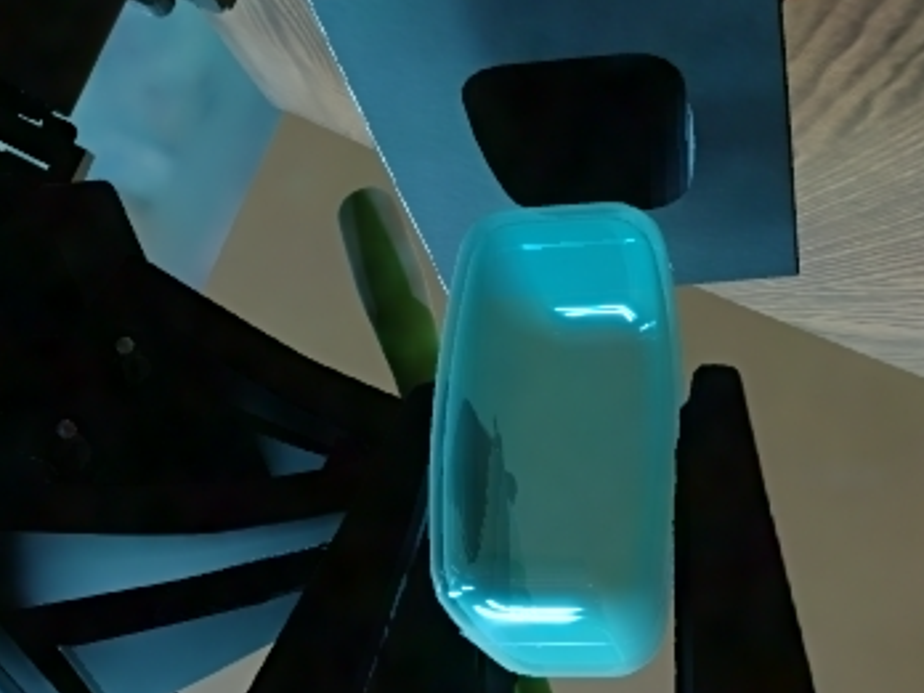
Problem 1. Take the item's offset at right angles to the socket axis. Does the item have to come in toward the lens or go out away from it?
in
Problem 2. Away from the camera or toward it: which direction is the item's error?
Away from the camera.
